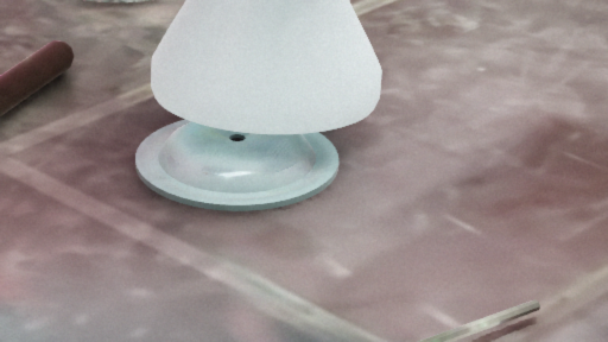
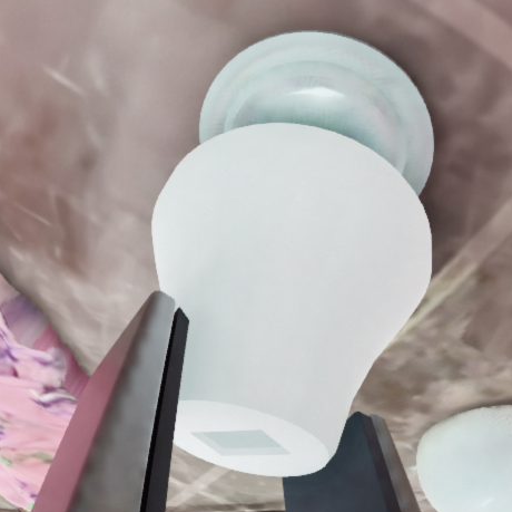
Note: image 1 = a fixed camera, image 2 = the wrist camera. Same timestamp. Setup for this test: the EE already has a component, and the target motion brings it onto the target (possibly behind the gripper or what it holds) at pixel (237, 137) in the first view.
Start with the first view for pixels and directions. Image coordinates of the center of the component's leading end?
(265, 94)
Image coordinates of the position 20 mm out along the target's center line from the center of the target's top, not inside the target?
(237, 64)
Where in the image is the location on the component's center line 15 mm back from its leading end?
(268, 38)
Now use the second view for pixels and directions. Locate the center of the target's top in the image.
(309, 161)
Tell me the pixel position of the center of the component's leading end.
(293, 238)
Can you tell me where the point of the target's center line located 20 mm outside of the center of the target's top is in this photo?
(293, 218)
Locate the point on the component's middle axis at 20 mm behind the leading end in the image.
(274, 311)
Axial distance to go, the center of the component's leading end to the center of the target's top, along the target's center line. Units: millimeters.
4.9 mm
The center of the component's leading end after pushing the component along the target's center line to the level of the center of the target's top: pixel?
(297, 224)
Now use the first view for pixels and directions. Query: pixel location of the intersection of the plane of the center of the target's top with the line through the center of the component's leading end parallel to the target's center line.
(265, 112)
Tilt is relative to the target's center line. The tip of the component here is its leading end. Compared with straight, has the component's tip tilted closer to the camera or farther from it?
Closer to the camera.
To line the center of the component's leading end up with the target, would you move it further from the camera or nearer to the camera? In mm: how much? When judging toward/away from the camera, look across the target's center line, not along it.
nearer, 14.9 mm
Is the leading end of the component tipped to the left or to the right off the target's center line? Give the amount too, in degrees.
left, 2.0°
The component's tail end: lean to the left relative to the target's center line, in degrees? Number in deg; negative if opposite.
-2.0
